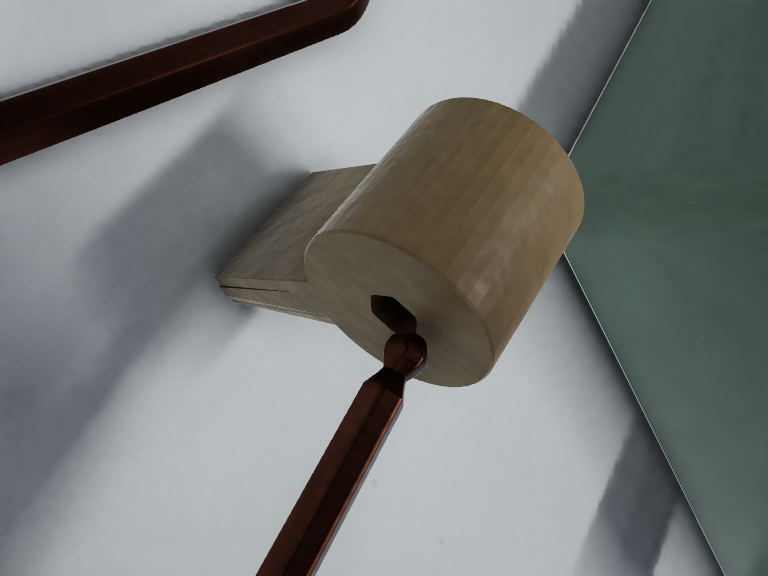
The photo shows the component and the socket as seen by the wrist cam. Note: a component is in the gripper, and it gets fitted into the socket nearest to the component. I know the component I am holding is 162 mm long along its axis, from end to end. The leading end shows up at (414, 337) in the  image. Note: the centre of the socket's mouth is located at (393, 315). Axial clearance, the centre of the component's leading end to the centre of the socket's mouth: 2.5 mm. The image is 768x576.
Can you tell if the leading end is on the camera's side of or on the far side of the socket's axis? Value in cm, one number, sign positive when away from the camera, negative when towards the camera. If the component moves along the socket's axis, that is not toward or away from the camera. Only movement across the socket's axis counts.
-0.25
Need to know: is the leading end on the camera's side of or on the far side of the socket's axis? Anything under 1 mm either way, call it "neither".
Camera's side
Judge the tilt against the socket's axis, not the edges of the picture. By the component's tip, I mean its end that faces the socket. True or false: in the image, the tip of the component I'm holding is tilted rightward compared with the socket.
False
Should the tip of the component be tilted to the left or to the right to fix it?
The tip should be tilted to the right.
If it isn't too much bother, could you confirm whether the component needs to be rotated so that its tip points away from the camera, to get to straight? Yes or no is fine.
Yes
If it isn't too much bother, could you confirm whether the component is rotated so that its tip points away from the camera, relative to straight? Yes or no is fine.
No
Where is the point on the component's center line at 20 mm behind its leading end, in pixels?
(364, 429)
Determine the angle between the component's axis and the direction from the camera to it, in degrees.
67
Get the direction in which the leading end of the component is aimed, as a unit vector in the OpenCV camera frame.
[0.46, -0.78, 0.42]
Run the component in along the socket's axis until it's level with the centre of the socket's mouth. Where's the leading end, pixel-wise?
(421, 327)
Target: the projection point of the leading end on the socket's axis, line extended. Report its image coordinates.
(386, 324)
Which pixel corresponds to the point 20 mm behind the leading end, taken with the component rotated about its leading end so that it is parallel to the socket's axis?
(356, 421)
